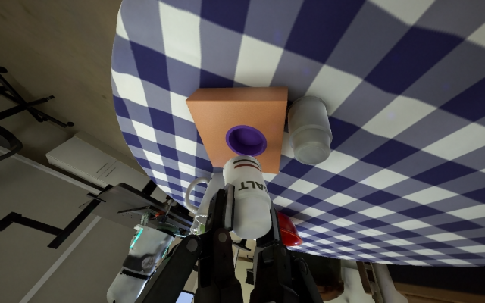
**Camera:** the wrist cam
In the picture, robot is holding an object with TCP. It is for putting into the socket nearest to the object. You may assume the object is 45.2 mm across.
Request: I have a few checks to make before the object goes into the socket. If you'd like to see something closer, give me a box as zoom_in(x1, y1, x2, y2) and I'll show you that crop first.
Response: zoom_in(160, 110, 300, 250)
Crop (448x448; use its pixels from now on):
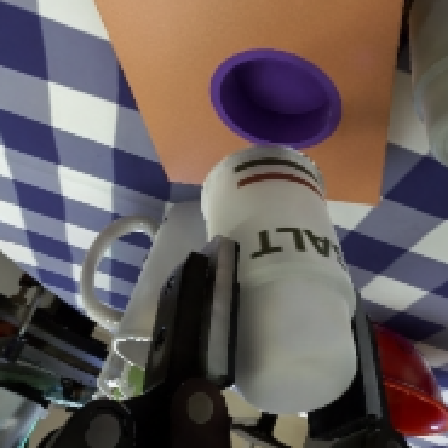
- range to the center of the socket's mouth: 18.4 cm

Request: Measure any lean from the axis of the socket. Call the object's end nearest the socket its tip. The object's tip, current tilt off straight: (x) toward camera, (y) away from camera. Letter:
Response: y

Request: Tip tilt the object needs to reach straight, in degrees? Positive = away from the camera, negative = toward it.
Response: -20°
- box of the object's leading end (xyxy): [200, 142, 323, 240]
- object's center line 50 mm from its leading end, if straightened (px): x=224, y=332
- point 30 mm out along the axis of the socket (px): x=256, y=160
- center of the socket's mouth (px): x=274, y=104

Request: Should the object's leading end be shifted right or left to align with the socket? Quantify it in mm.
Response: left, 6 mm

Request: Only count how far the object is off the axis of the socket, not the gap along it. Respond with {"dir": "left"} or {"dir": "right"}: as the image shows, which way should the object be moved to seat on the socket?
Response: {"dir": "left"}
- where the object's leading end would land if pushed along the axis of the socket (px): x=283, y=122

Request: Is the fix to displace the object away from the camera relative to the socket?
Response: No

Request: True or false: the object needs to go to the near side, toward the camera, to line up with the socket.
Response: True

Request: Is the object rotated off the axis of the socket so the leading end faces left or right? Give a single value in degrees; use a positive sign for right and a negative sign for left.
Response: -16
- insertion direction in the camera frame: [0.22, -0.71, 0.66]
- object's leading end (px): x=263, y=195
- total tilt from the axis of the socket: 26°
